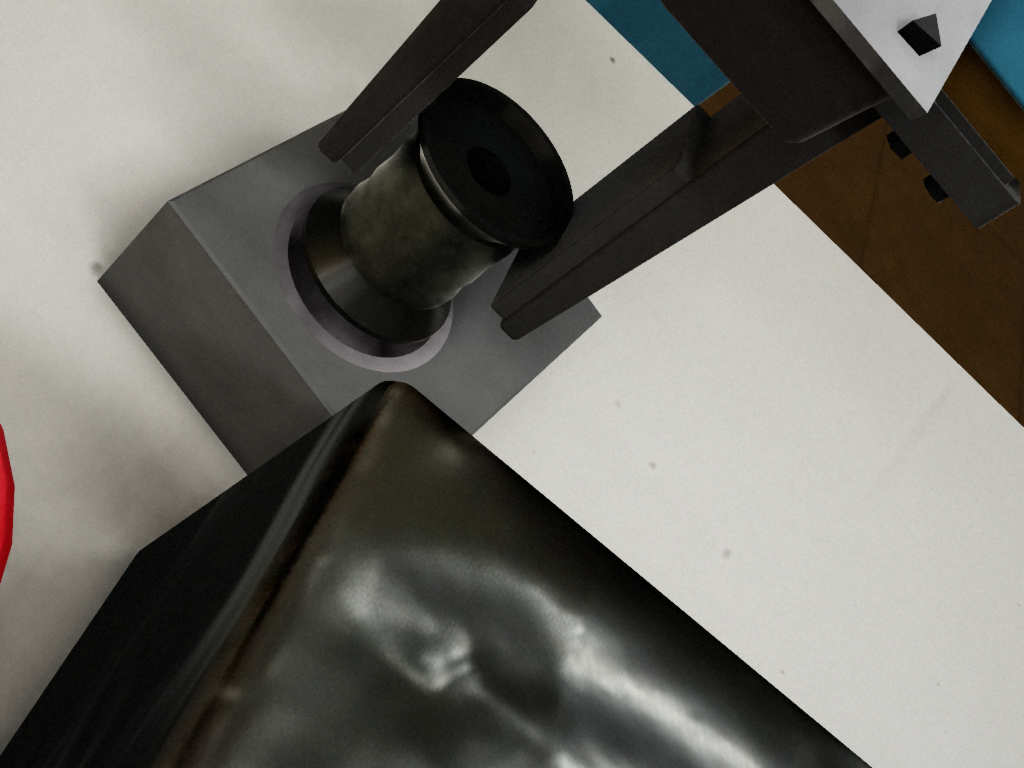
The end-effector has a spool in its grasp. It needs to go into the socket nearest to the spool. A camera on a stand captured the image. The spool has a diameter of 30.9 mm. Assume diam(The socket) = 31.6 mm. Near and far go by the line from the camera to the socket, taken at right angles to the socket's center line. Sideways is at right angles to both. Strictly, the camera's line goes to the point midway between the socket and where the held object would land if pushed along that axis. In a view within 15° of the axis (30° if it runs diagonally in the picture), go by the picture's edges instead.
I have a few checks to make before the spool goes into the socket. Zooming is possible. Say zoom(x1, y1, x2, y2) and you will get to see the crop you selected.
zoom(220, 130, 540, 450)
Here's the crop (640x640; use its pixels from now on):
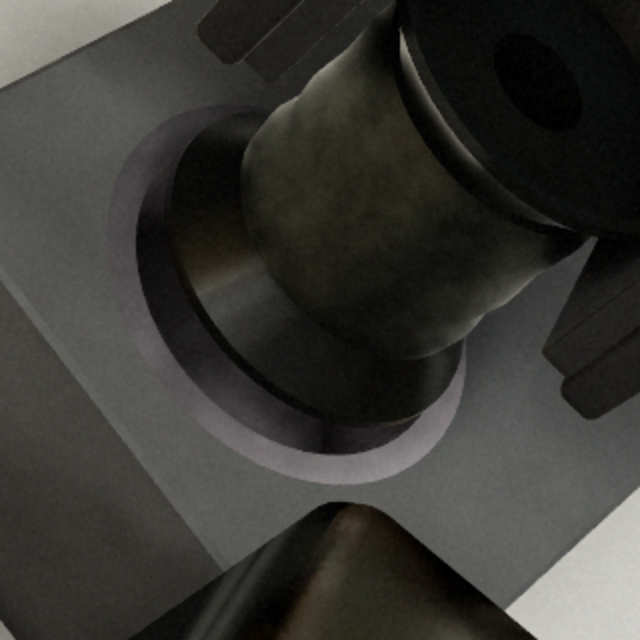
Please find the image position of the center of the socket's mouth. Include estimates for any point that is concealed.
(295, 290)
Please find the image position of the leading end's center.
(315, 270)
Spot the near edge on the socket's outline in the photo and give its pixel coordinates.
(189, 377)
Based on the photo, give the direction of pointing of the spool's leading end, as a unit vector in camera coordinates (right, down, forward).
[-0.64, 0.43, 0.64]
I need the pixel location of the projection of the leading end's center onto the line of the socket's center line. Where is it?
(312, 276)
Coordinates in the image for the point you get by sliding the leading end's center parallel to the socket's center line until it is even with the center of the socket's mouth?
(298, 285)
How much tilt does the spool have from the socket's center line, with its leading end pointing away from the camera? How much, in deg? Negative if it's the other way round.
-5
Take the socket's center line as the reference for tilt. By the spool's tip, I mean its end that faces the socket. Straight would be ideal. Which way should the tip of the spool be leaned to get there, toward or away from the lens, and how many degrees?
Away from the lens, 5°
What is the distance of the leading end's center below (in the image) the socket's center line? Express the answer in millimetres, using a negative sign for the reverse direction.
-0.2
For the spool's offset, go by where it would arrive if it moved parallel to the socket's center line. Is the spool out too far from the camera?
Yes
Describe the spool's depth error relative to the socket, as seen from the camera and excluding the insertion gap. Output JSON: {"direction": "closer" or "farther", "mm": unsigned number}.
{"direction": "farther", "mm": 0.7}
